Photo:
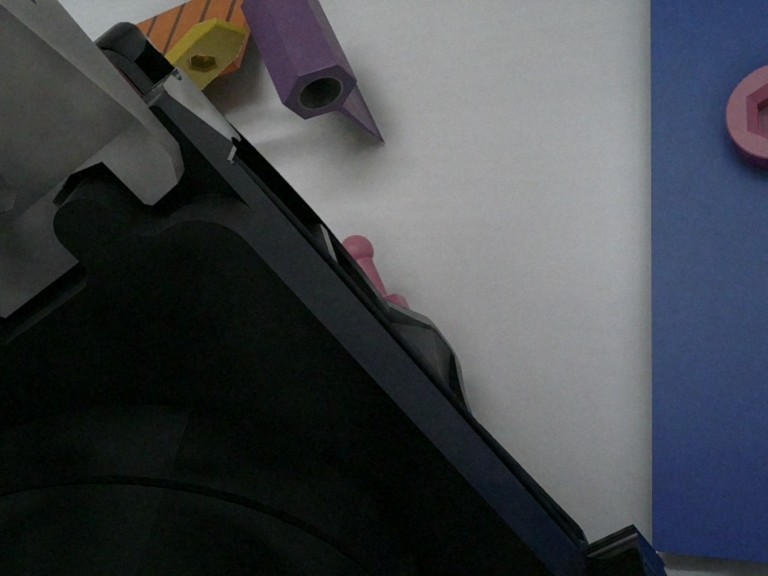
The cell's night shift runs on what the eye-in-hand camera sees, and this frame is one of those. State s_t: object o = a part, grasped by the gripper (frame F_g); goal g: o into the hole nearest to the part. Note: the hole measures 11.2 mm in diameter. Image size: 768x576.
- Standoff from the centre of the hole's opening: 33.3 mm
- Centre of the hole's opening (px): (320, 93)
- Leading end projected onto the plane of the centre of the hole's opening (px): (306, 138)
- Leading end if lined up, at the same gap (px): (367, 197)
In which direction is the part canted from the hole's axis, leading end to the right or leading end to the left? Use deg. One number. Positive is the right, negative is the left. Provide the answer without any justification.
0
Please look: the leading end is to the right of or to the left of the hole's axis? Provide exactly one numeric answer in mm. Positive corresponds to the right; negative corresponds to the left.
-8.1
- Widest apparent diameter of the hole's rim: 44 px
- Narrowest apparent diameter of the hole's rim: 27 px
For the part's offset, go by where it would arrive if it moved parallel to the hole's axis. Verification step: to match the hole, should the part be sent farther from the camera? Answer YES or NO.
NO
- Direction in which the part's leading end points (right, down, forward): [-0.37, -0.84, 0.39]
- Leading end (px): (350, 238)
